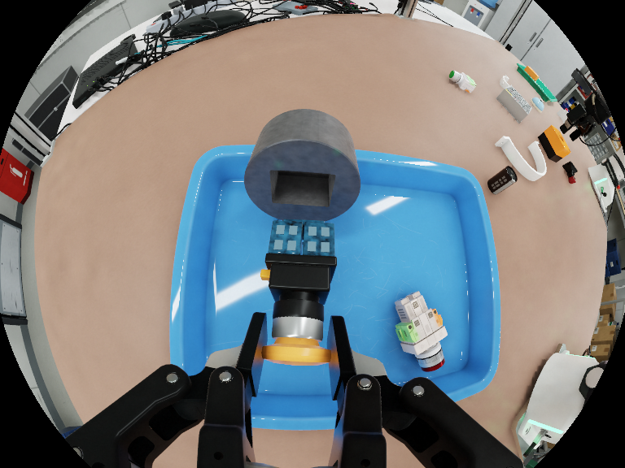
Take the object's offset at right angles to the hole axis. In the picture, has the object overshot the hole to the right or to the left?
It has overshot to the right.

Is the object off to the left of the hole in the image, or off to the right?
It's off to the right.

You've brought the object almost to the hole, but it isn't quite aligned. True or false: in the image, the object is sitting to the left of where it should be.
False

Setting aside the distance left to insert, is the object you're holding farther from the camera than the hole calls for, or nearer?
Farther

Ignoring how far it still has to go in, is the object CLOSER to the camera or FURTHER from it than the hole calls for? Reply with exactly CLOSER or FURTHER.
FURTHER

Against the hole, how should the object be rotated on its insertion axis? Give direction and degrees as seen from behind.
Clockwise 2.2°

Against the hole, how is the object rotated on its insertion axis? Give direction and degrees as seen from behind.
Anticlockwise 2.2°

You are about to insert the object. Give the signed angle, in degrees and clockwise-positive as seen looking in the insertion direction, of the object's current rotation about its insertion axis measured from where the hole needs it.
-2.2°
